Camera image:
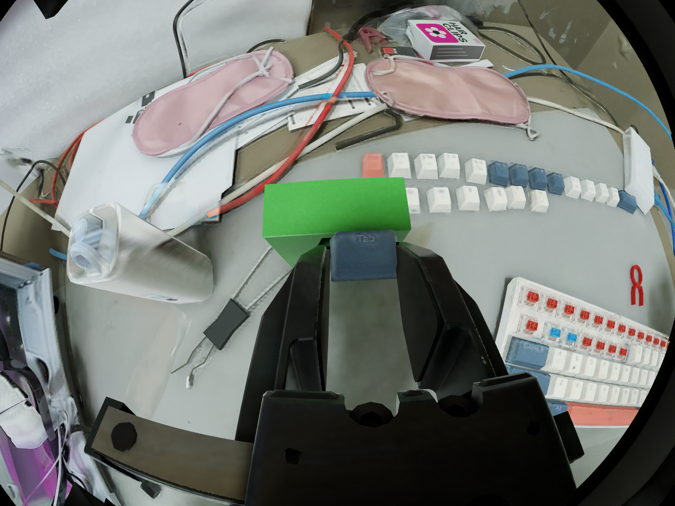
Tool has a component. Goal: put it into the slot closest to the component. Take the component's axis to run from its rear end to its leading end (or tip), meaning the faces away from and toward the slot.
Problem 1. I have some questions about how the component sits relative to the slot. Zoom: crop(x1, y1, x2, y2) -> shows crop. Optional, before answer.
crop(290, 130, 510, 350)
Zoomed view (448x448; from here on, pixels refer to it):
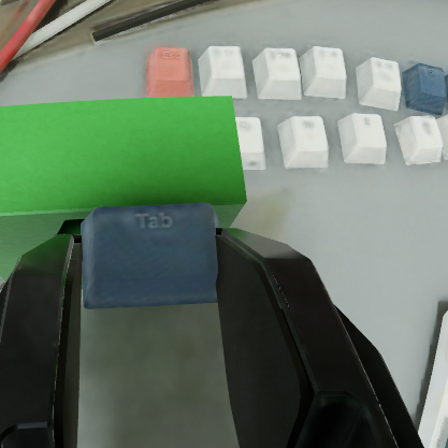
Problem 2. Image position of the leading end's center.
(151, 209)
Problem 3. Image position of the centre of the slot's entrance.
(123, 225)
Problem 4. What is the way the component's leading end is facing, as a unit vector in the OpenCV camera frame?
[-0.04, -0.95, 0.31]
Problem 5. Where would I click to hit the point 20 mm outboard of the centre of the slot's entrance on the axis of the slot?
(128, 317)
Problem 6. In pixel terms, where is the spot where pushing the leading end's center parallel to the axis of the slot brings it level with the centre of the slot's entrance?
(150, 203)
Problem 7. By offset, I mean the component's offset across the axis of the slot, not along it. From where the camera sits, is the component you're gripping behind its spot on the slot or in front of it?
In front
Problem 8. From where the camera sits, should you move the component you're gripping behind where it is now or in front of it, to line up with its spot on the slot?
Behind
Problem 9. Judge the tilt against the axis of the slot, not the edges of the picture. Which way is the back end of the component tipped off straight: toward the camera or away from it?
The back end is tipped toward the camera.
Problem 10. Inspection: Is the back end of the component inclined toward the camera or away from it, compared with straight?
The back end is inclined 4° toward the camera.
